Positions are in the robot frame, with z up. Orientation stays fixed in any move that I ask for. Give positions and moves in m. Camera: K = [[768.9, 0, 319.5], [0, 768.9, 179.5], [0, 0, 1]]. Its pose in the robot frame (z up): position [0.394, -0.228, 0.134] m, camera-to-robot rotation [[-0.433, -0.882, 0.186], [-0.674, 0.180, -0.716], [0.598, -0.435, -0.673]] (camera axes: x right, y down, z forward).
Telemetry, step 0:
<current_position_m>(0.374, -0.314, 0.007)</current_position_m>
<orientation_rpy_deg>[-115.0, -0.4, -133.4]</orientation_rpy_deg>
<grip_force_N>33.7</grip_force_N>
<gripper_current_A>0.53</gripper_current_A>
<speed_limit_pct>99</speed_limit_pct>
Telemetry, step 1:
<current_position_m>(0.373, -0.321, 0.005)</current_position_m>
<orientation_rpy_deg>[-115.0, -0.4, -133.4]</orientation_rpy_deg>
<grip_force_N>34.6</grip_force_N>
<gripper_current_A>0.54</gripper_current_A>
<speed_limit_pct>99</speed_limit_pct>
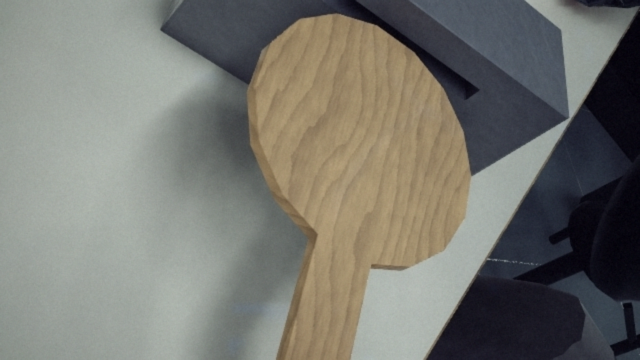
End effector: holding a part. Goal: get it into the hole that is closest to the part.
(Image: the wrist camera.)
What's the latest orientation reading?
[-115.0, -0.4, -133.4]
